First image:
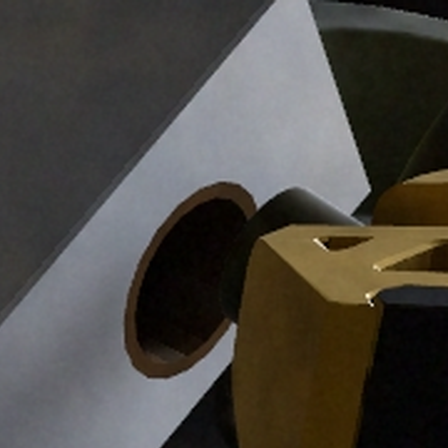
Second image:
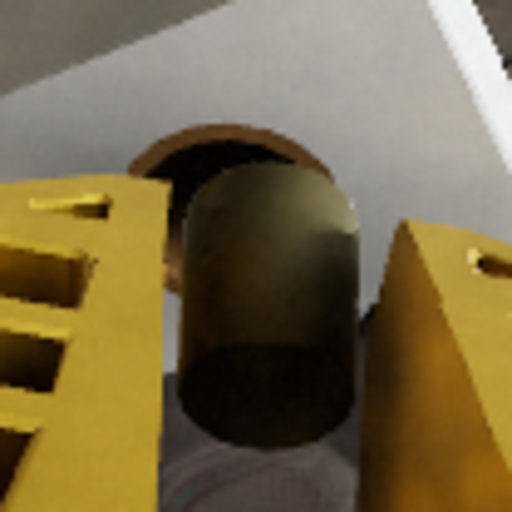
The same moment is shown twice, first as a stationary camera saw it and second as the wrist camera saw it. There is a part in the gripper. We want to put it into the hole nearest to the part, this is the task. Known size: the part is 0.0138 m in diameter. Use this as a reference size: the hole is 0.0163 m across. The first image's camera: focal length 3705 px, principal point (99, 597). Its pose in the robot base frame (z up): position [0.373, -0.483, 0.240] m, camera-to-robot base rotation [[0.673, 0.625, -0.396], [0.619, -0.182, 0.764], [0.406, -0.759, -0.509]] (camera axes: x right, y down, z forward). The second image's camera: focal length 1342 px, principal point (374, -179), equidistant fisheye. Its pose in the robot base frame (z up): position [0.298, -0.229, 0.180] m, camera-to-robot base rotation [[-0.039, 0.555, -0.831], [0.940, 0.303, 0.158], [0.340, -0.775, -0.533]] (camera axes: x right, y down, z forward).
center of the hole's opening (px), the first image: (193, 281)
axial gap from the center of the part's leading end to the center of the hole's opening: 5 mm
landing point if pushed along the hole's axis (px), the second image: (273, 185)

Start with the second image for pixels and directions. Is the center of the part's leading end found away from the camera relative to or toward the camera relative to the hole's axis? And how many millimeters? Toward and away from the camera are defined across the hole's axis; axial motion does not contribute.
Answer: toward, 4 mm

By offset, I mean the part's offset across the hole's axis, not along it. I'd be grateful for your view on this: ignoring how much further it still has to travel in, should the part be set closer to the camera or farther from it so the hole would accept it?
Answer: farther
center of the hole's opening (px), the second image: (230, 220)
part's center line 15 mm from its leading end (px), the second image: (267, 368)
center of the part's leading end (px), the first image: (266, 253)
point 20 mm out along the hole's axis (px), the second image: (218, 387)

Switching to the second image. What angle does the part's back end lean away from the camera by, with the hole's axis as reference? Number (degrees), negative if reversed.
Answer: 5
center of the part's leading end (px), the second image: (271, 225)
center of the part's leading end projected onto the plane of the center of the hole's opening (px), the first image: (220, 231)
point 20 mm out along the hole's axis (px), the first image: (365, 366)

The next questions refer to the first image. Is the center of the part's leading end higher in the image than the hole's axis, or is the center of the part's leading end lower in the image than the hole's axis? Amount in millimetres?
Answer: higher, 5 mm

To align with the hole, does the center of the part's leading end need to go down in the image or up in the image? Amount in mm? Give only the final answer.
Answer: down, 5 mm
